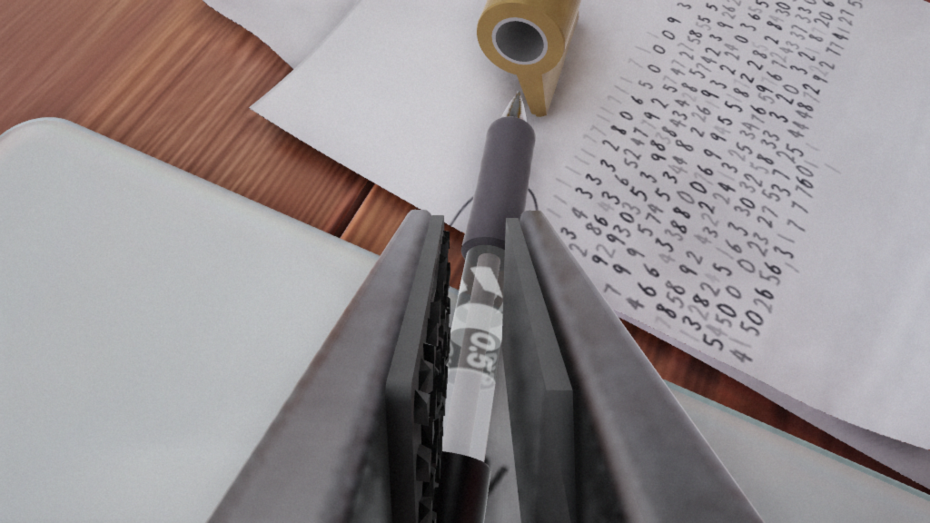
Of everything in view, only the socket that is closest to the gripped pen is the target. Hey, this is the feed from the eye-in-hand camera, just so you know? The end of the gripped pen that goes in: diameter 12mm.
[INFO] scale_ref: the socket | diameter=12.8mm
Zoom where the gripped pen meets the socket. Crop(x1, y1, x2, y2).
crop(340, 0, 580, 240)
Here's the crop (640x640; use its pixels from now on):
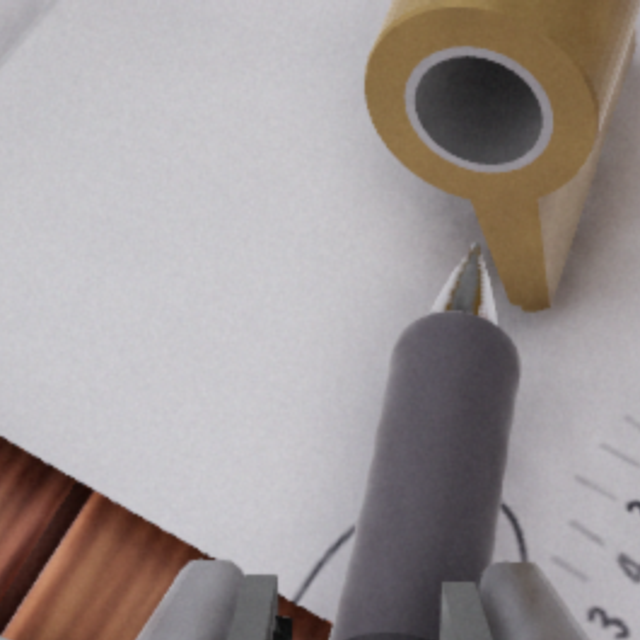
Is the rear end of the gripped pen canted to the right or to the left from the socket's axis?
right
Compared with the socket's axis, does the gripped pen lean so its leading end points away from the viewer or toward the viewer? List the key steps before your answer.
Leading end at [476, 244]
30 mm back along its center line: [436, 467]
If it were straight, that would be at [384, 497]
The difference has a component of 38.2 px toward the viewer
At about 5.95 px/mm, that's 38.2 / 5.95 = 6.4 mm
Its rear end leans asin(6.4 / 30) = 12° that way, so its leading end points away from the viewer
Final answer: away
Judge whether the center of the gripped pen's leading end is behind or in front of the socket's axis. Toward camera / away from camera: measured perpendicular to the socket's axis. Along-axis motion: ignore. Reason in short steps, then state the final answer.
Leading end at [476, 244], socket at [478, 112]
Gap along the axis ≈ 9.6 mm
Pushed straight in, it lands at [502, 171]
Its miss has a component of 46.2 px away from the viewer
Scale that way ≈ 7.74 px/mm
Offset = 46.2 / 7.74 = 6.0 mm
Final answer: behind
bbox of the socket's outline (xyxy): [414, 55, 542, 164]
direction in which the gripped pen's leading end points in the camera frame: [0.17, -0.82, 0.55]
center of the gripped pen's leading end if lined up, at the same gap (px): [449, 187]
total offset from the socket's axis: 7.3 mm
